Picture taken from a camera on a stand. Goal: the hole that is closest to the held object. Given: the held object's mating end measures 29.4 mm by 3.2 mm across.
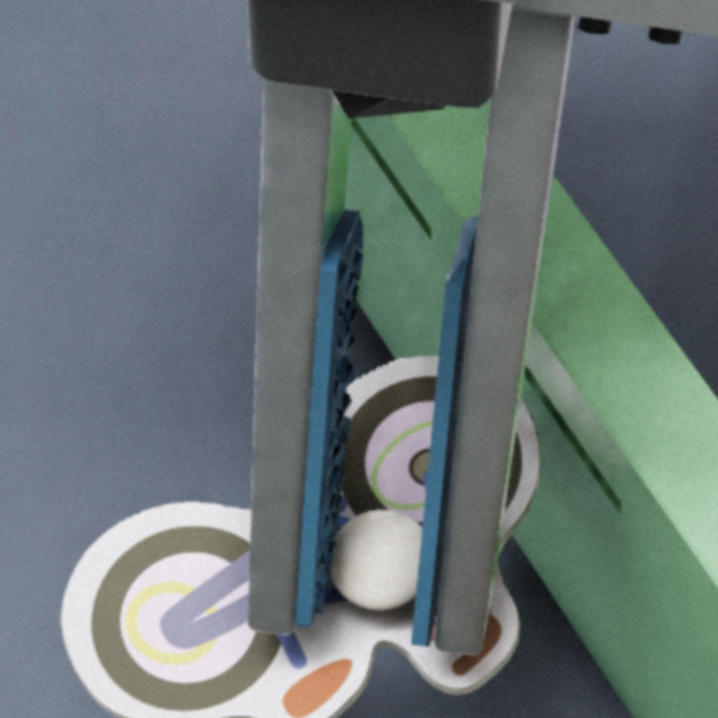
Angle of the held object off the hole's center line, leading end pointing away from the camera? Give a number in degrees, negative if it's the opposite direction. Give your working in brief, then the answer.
If it were straight, the held object would be seen about 76° from end-on
It's seen about 79° from end-on
Its rear end leans 79 - 76 = 3° away from the camera, so its leading end points toward the camera
So: -3
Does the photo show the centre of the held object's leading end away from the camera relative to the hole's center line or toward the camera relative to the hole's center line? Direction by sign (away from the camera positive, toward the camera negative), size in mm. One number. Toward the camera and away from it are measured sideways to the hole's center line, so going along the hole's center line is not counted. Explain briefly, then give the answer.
Leading end at (524, 405), hole at (564, 427)
Gap along the axis ≈ 2.5 mm
Pushed straight in, it lands at (539, 398)
Its miss has a component of 8.4 px away from the camera
Scale that way ≈ 1.77 px/mm
Offset = 8.4 / 1.77 = 4.7 mm
So: 4.7
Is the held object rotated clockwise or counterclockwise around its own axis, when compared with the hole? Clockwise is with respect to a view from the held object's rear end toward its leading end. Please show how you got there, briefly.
Across its leading end, its midline runs from (500, 369) to (548, 443)
Matched to the hole, that would run from (501, 371) to (548, 440)
So it's rolled about 8° clockwise
So: Clockwise
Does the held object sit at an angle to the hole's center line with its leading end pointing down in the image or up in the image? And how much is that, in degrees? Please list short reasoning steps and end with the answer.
Leading end at (524, 405)
50 mm back along its center line: (208, 582)
If it were straight, that would be at (204, 572)
The difference has a component of 10.8 px down in the image
At about 7.36 px/mm, that's 10.8 / 7.36 = 1.5 mm
Its rear end leans asin(1.5 / 50) = 2° that way, so its leading end points up in the image
So: 2° up
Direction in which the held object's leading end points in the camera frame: [0.82, -0.47, 0.31]
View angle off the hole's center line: 75°
